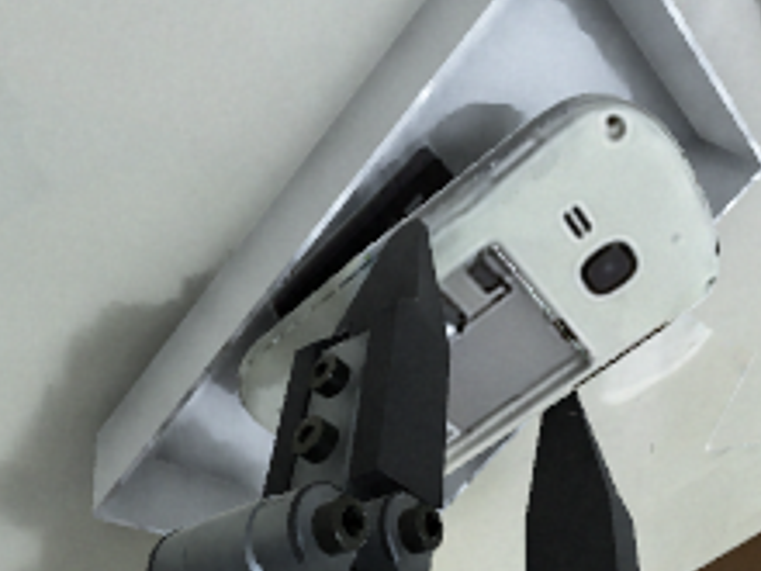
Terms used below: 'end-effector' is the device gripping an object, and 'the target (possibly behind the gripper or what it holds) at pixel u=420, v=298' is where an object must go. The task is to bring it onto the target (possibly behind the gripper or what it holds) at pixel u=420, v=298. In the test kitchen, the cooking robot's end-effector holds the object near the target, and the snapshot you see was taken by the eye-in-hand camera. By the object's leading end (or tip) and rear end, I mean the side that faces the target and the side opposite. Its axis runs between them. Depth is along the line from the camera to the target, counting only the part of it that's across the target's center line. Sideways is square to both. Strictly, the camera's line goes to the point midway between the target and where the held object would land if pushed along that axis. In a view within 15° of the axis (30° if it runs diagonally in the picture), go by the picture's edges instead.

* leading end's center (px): [476, 304]
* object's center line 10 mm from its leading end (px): [489, 330]
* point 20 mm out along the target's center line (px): [449, 341]
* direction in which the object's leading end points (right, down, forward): [-0.25, -0.62, 0.75]
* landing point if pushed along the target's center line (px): [447, 267]
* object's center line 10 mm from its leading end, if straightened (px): [494, 327]
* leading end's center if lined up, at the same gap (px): [446, 336]

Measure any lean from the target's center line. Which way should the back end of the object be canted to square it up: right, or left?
It should be canted right.

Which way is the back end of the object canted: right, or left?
It's canted left.

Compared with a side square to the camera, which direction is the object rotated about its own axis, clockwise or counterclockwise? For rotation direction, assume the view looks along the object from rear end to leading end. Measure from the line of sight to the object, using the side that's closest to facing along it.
counterclockwise

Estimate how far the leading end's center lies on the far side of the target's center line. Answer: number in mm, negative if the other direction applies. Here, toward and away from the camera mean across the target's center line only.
-2.7

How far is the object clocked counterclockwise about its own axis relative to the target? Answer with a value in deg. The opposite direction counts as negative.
-1

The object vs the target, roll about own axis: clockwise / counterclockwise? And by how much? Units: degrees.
1° clockwise
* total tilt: 8°
